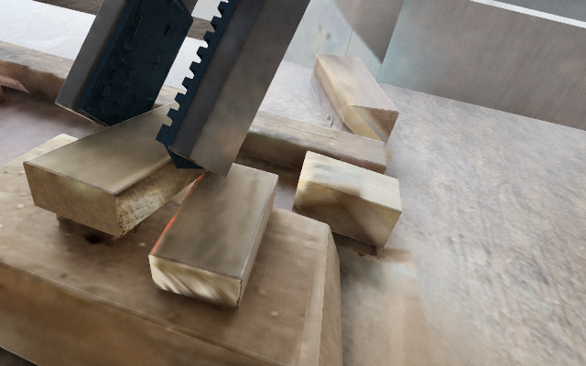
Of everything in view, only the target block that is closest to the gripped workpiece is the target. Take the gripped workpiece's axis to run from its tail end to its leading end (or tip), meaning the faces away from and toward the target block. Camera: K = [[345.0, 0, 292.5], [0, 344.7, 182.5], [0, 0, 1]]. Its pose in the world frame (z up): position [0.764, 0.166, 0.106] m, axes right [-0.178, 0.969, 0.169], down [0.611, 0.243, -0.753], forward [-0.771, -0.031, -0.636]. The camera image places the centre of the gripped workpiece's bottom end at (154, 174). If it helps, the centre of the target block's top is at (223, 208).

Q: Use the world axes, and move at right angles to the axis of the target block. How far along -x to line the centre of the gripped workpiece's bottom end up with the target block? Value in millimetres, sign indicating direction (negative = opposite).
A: -1
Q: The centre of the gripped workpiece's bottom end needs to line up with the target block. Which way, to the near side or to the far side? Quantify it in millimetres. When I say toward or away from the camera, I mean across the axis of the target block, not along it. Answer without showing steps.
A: near side, 10 mm
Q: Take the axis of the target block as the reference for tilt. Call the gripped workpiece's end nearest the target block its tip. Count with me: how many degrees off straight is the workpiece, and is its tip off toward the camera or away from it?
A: 5 degrees, toward the camera.
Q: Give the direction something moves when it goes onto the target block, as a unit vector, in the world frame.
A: [0.00, 0.00, -1.00]
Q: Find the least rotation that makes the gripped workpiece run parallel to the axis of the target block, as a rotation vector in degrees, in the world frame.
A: [0, 6, 0]
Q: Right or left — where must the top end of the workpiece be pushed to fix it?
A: It must be pushed to the left.
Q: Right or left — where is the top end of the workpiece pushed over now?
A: It is pushed over to the right.
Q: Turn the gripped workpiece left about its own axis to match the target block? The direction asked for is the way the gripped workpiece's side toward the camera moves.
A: no
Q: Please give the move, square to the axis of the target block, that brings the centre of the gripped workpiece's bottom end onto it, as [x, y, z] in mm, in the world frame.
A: [1.2, 21.3, 0.0]
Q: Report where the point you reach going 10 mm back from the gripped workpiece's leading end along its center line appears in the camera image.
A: (153, 143)
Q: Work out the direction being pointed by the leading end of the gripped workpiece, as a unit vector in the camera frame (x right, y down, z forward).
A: [-0.19, 0.81, 0.55]
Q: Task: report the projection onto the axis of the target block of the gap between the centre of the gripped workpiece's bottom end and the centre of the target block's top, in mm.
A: 5 mm
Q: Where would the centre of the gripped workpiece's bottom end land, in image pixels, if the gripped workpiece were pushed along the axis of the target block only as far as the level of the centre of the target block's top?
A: (155, 187)
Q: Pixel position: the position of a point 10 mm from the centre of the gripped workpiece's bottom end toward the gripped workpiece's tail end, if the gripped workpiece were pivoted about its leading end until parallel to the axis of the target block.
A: (151, 145)
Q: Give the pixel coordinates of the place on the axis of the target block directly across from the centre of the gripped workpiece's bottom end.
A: (224, 194)
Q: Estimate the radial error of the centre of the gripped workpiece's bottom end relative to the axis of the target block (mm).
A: 21 mm
